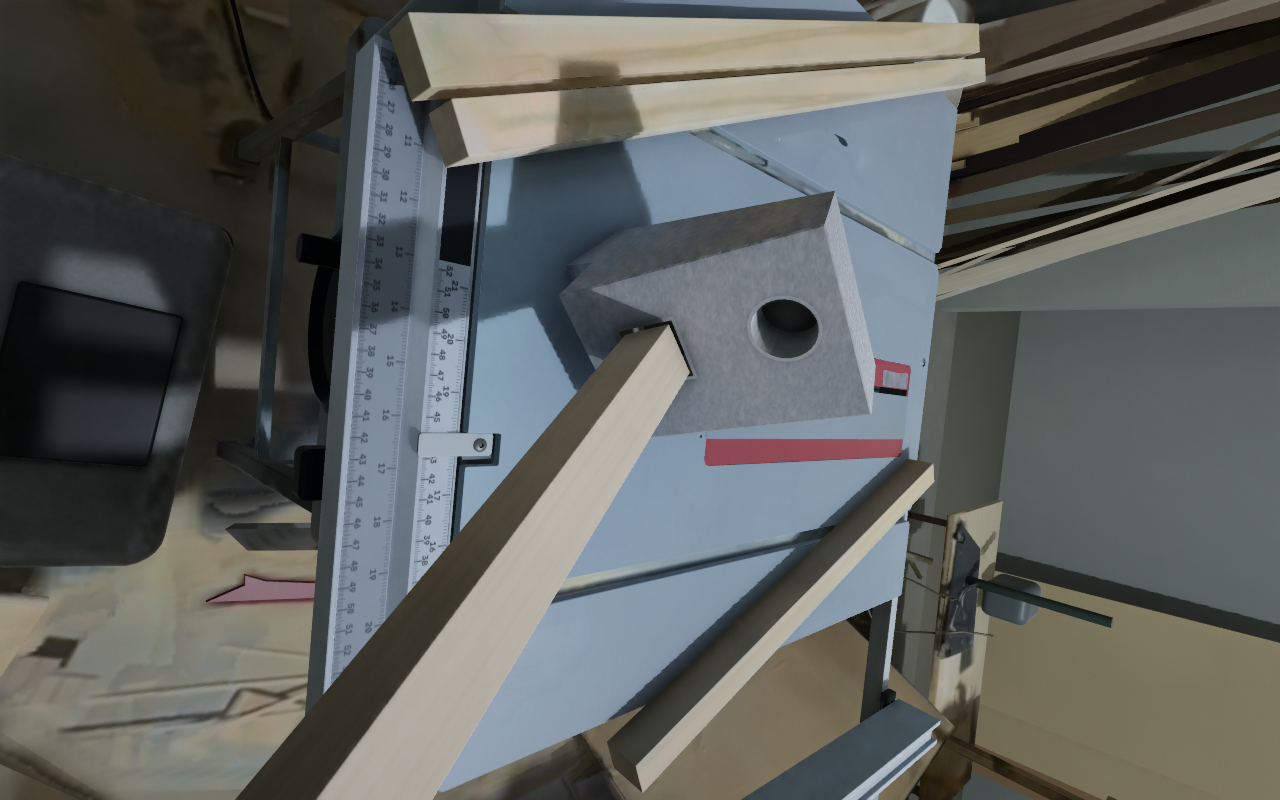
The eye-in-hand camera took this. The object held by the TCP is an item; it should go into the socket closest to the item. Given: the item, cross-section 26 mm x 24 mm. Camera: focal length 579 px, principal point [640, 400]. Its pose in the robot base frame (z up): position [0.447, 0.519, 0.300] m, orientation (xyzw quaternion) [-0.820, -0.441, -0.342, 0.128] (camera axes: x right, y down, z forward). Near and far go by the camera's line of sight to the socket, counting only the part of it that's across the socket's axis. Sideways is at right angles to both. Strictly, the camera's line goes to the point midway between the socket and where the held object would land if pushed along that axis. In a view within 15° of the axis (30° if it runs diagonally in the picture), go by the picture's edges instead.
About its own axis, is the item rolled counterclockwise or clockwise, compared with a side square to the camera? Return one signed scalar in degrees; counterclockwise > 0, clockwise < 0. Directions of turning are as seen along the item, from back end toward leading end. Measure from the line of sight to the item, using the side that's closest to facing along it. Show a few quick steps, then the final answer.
Across its leading end, its midline runs from [646, 329] to [668, 376]
Square to the camera, that would run from [634, 337] to [680, 369]
So it's rolled about 36° clockwise
Answer: -36
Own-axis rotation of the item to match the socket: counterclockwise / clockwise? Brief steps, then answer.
Across its leading end, its midline runs from [646, 329] to [668, 376]
Matched to the socket, that would run from [647, 329] to [667, 376]
So it's rolled about 2° counterclockwise
Answer: clockwise
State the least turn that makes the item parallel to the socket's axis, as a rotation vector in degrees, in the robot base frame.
[-1, 1, 1]
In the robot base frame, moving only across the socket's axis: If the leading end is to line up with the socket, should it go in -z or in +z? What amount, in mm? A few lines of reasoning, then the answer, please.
Move right ≈ -0.4 mm, along [0.76, 0.24, 0.61]
Move away from the camera ≈ 2.1 mm, along [0.65, -0.28, -0.71]
z: -0.4 × 0.61 + 2.1 × -0.71 = -1.7 mm
Answer: -z, 1.7 mm
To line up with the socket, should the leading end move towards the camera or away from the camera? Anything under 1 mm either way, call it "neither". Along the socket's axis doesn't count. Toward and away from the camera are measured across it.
away
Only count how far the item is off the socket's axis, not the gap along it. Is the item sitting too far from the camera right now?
No
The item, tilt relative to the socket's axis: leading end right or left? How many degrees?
right, 2 degrees
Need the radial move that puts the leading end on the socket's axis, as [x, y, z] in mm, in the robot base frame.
[1.1, -0.7, -1.7]
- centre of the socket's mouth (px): [656, 353]
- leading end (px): [657, 353]
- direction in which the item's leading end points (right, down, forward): [0.38, -0.56, 0.74]
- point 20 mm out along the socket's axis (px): [641, 376]
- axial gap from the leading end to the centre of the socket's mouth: 2.1 mm
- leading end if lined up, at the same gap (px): [654, 356]
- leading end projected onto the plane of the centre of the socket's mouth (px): [658, 351]
